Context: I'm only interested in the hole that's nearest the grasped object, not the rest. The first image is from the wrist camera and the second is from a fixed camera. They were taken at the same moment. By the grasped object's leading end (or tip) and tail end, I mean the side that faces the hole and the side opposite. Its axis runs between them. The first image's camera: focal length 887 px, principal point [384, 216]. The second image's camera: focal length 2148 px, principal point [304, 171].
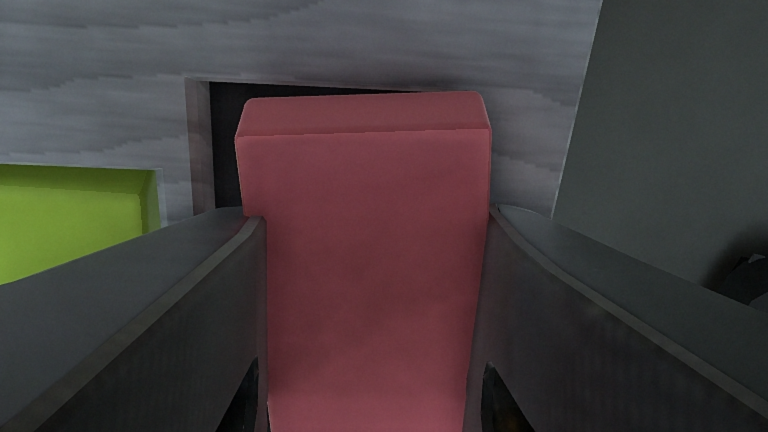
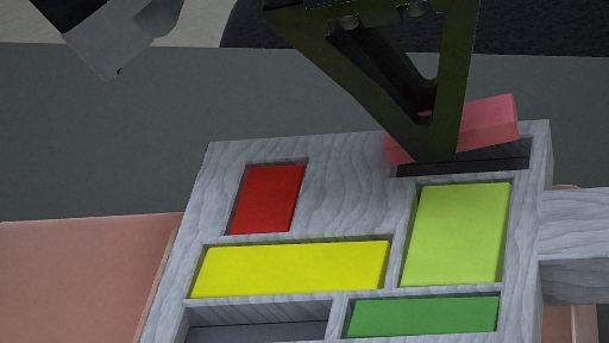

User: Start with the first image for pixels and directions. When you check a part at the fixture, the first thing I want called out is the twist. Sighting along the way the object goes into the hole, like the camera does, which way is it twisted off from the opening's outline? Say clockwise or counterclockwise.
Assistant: counterclockwise
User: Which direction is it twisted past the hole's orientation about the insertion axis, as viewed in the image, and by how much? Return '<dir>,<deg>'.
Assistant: counterclockwise,6
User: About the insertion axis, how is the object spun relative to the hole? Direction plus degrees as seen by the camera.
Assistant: CCW 6°
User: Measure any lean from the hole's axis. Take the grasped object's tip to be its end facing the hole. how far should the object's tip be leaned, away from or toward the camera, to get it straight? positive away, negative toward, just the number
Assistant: -6°
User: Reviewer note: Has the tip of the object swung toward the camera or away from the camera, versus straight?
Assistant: The tip has swung 6° away from the camera.
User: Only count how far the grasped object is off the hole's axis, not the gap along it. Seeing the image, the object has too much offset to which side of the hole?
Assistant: The right
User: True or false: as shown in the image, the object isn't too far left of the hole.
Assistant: True
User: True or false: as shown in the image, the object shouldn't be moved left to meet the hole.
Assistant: False
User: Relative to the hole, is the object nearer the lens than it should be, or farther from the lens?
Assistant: Nearer
